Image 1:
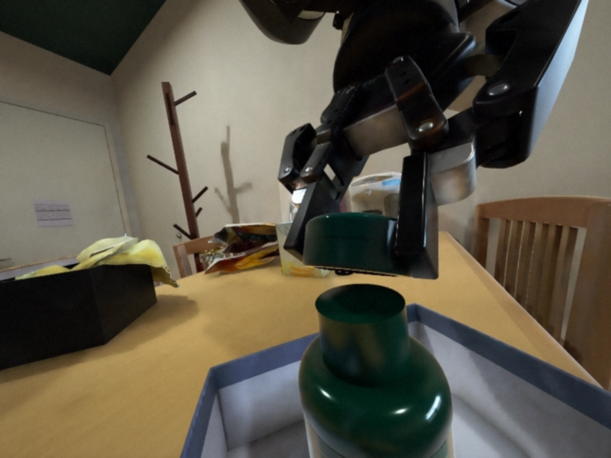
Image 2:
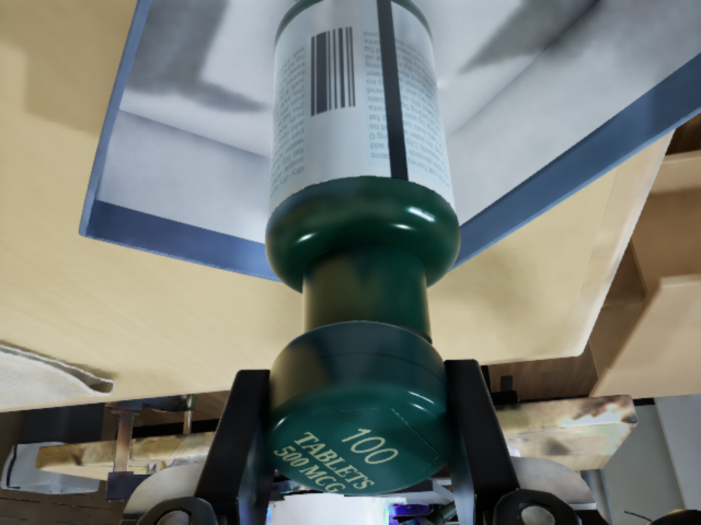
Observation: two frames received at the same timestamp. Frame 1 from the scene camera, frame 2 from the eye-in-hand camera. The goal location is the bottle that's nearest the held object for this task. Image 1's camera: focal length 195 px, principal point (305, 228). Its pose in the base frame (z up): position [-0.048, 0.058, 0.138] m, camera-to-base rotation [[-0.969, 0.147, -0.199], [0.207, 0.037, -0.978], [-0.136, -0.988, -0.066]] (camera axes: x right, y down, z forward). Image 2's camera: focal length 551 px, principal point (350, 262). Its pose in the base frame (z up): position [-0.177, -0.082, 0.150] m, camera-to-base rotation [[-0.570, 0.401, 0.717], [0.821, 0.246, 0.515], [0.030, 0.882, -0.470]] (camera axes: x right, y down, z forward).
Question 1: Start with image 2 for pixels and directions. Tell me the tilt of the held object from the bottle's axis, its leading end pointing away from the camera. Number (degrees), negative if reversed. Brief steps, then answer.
If it were straight, the held object would be seen about 74° from end-on
It's seen about 52° from end-on
Its rear end leans 74 - 52 = 22° nearer to the camera, so its leading end points further from the camera
Final answer: 22
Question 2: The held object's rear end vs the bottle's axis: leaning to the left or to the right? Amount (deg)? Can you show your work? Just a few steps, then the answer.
Leading end at (358, 379)
10 mm back along its center line: (358, 417)
If it were straight, that would be at (359, 424)
The difference has a component of 0.4 px to the left
At about 4.67 px/mm, that's 0.4 / 4.67 = 0.1 mm
Its rear end leans asin(0.1 / 10) = 1° that way, so its leading end points to the right
Final answer: 1° left
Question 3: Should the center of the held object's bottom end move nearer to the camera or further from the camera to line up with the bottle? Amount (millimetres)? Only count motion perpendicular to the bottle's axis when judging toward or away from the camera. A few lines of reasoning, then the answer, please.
Image 2: leading end at (358, 379), bottle at (367, 347)
Image 1: leading end at (353, 271), bottle at (357, 299)
Let g be the gap along the axis, d the offset away from image 2's camera, and s the offset to the right in image 2
s ≈ -2.4 mm
In image 2 it looks 7.0 mm out along the axis: 0.94 g + 0.33 d = 7.0
In image 1 it looks 9.9 mm out along the axis: 0.91 g - 0.36 d - 0.21 s = 9.9
Solving: g = 8.8 mm, d = -3.9 mm
Final answer: 3.9 mm further
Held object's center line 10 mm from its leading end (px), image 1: (354, 245)
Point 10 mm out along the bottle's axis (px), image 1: (354, 272)
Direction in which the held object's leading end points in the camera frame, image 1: [-0.11, 0.97, -0.22]
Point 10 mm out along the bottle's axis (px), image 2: (369, 389)
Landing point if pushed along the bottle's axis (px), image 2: (356, 342)
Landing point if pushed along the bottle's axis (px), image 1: (356, 294)
